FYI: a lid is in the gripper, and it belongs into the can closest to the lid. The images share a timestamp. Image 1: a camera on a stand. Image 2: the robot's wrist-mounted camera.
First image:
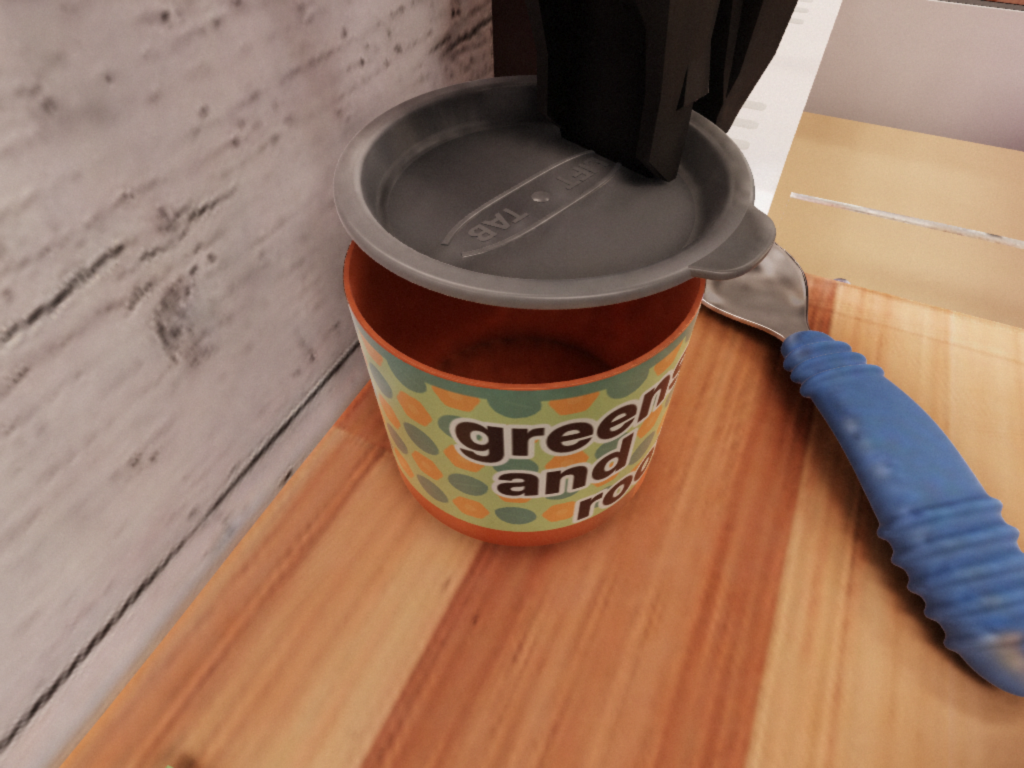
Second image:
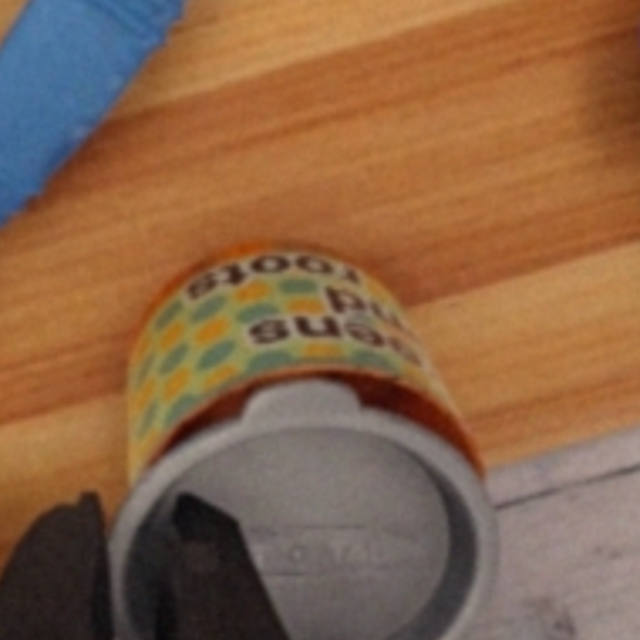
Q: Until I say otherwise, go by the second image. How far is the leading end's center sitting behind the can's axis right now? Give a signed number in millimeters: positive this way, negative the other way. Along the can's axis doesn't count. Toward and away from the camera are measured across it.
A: -1
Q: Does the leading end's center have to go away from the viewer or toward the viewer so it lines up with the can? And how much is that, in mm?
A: away, 1 mm
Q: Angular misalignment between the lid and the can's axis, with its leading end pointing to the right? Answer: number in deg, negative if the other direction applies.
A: 0
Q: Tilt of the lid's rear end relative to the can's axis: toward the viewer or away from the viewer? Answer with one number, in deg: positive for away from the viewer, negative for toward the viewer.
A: 0
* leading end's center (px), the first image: (540, 199)
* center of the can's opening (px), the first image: (523, 252)
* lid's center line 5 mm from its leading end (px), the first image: (541, 171)
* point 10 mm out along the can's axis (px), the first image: (523, 202)
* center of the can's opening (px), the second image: (311, 520)
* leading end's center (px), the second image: (297, 552)
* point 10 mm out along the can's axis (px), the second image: (320, 557)
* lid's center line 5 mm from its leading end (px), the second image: (301, 571)
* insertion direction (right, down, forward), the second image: [-0.09, -0.45, 0.89]
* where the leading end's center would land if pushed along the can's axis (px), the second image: (290, 518)
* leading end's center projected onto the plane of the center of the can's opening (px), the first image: (539, 243)
